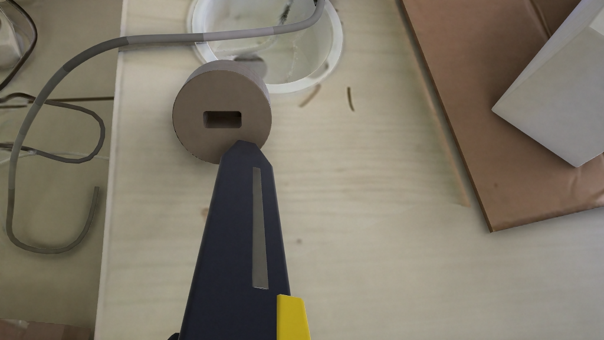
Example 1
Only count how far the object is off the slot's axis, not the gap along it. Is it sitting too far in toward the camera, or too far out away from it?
Too far out away from it
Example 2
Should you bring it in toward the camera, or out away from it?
In toward the camera
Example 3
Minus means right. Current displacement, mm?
-11 mm
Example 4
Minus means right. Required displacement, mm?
11 mm
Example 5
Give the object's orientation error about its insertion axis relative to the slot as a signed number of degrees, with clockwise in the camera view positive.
15°
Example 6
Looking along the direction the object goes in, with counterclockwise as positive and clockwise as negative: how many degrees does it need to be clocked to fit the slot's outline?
15°
